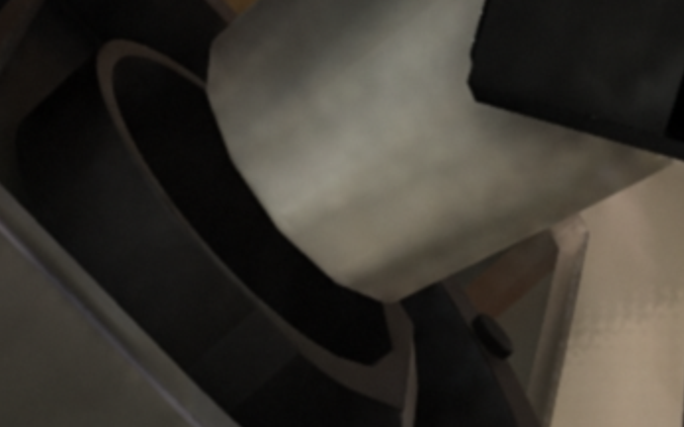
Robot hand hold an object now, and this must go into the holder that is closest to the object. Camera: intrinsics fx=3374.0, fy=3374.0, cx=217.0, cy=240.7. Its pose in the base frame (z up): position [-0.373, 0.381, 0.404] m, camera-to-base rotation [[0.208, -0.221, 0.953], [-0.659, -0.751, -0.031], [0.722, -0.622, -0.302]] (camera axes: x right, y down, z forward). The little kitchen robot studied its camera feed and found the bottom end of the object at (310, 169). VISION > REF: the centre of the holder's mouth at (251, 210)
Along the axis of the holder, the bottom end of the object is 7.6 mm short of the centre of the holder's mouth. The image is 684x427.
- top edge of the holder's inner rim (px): (120, 58)
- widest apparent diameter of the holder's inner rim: 395 px
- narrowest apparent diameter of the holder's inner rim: 115 px
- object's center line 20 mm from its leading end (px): (446, 74)
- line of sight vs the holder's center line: 73.2 degrees
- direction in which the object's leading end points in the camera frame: [-0.74, 0.52, 0.42]
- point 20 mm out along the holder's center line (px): (381, 99)
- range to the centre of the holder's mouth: 38.4 cm
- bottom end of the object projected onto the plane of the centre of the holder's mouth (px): (262, 210)

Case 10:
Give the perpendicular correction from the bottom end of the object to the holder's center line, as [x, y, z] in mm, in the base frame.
[-3.2, 0.9, 0.0]

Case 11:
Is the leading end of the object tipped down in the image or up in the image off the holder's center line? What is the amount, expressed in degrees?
up, 5.1 degrees

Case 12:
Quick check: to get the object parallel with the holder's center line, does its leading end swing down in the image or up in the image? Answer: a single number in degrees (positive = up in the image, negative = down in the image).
-5.1

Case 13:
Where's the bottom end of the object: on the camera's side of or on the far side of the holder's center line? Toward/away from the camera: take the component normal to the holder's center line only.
far side

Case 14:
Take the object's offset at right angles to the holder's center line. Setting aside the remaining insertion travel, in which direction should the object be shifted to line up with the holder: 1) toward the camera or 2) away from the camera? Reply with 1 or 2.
1

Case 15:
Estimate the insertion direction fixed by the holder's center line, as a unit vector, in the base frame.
[0.00, 0.00, -1.00]

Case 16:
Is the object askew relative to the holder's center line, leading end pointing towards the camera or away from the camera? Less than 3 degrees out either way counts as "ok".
away

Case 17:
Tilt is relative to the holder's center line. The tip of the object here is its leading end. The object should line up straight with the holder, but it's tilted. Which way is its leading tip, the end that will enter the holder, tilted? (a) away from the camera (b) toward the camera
a
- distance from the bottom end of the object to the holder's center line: 3.3 mm
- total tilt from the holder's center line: 9.0 degrees
